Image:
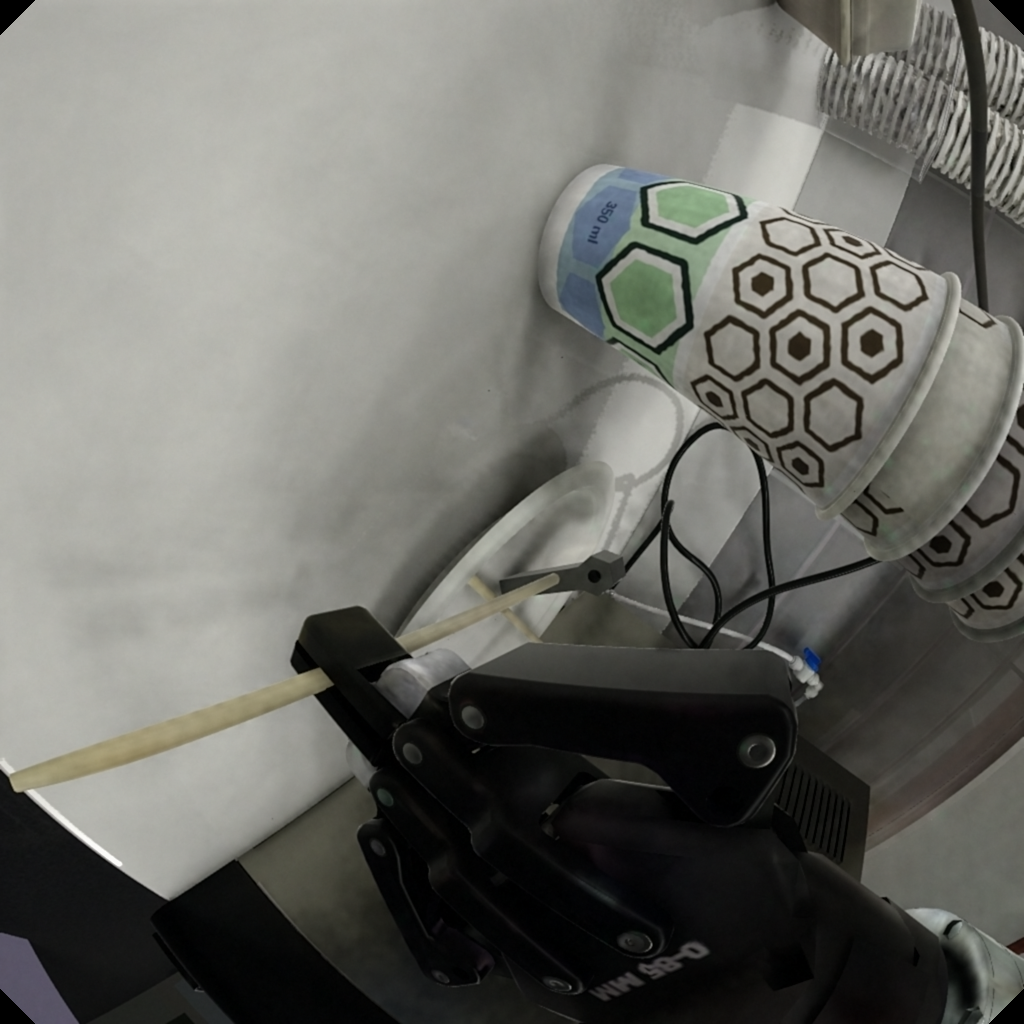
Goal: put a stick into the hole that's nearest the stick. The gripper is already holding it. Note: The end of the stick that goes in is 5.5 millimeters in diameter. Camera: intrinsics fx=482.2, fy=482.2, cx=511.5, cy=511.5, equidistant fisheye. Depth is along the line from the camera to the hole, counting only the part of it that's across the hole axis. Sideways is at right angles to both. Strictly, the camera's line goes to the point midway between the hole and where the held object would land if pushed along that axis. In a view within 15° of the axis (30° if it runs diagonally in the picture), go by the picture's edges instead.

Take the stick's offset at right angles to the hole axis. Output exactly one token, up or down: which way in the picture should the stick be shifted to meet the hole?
down
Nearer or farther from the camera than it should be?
farther
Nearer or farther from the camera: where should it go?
nearer
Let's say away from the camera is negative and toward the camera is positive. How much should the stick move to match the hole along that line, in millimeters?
+9 mm
